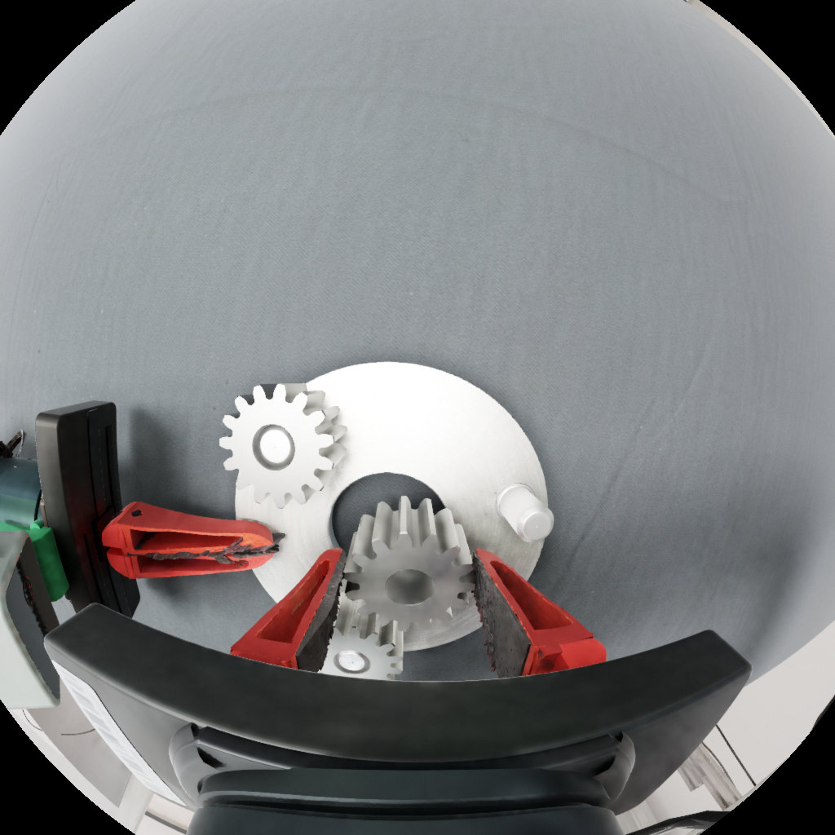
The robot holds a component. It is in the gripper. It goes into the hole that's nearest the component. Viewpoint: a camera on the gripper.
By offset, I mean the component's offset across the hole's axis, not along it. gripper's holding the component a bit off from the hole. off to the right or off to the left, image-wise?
to the right

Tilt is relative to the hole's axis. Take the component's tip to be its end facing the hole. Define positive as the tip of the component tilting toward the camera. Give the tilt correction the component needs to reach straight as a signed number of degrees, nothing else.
-6

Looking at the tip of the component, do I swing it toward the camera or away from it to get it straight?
Away

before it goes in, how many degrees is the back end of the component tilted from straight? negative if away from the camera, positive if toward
-6°
